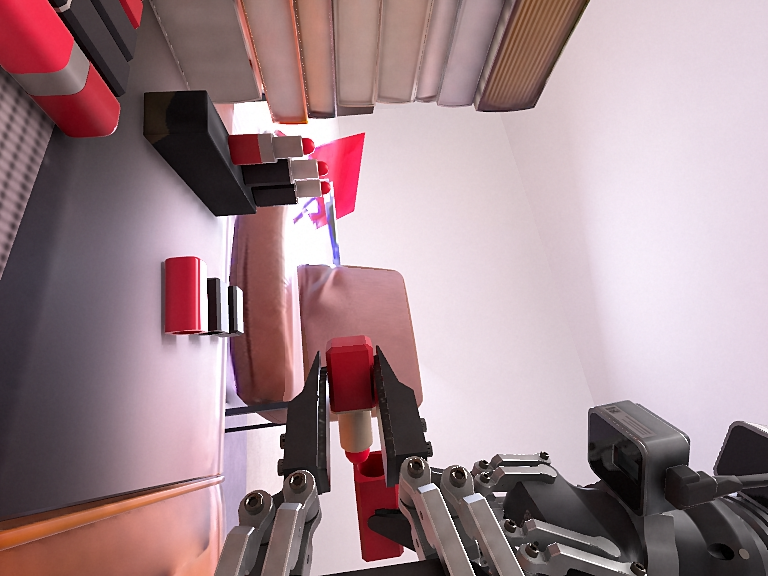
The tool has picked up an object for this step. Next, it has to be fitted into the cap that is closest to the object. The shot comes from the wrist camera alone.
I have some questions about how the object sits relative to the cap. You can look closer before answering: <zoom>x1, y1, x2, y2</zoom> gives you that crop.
<zoom>300, 370, 430, 500</zoom>
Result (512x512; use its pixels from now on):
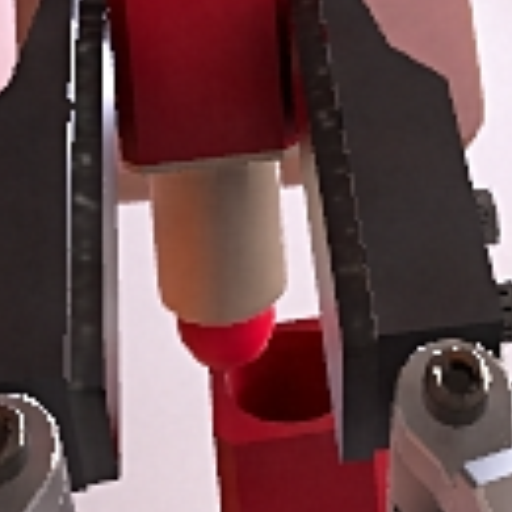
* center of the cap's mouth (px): [294, 374]
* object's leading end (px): [229, 357]
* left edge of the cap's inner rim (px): [225, 383]
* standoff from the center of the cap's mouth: 3.3 mm
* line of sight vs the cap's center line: 52°
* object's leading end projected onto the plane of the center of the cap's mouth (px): [231, 381]
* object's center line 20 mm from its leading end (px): [216, 203]
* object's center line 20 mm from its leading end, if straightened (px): [215, 210]
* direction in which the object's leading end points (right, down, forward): [0.06, 0.99, 0.15]
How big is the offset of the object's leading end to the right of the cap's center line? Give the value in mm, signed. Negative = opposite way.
-7.7
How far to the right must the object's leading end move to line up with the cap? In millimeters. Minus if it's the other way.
7.7
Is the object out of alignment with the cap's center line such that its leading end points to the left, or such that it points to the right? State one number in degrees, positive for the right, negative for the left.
-1
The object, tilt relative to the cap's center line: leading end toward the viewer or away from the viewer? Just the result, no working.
toward
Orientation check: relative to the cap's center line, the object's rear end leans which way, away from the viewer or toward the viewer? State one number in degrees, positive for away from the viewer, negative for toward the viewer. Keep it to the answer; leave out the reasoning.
5
